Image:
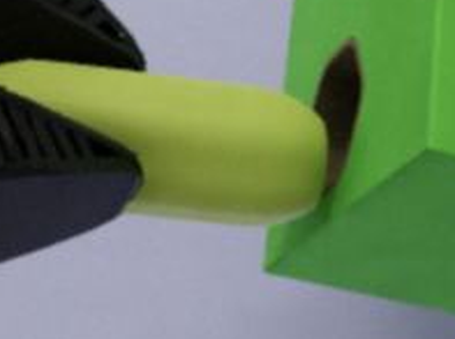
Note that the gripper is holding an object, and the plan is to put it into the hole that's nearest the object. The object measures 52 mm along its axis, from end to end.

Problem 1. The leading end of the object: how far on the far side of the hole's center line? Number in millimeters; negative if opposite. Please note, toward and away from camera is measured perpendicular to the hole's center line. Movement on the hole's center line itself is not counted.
-4
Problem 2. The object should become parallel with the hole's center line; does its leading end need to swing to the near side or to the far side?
far side
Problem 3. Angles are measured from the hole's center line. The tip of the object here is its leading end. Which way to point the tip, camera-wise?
Away from the camera.
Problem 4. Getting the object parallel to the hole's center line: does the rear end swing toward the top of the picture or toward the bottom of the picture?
up
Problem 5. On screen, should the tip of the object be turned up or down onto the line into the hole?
down
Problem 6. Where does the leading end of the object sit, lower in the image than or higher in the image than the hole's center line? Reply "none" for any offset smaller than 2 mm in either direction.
lower
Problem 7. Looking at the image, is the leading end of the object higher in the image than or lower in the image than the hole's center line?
lower
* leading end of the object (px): x=318, y=164
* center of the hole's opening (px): x=332, y=119
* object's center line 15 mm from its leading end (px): x=219, y=152
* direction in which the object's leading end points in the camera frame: [0.99, 0.13, 0.10]
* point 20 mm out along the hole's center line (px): x=206, y=89
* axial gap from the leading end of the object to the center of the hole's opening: 2 mm
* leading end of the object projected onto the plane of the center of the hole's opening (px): x=329, y=167
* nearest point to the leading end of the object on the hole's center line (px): x=321, y=116
